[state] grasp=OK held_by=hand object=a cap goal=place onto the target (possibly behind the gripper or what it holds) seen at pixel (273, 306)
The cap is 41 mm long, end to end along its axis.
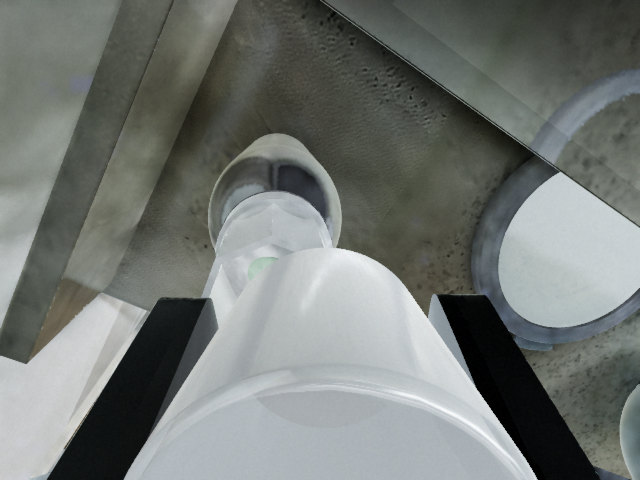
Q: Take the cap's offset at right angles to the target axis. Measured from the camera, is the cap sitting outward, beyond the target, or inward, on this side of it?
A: Outward

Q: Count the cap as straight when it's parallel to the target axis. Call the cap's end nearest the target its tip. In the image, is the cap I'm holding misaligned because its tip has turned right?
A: Yes

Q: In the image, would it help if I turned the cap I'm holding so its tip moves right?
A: No

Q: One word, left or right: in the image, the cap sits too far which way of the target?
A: right

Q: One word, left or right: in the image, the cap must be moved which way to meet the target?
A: left

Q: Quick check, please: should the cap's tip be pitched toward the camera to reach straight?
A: Yes

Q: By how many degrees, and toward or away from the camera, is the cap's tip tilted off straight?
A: 10.4 degrees, away from the camera.
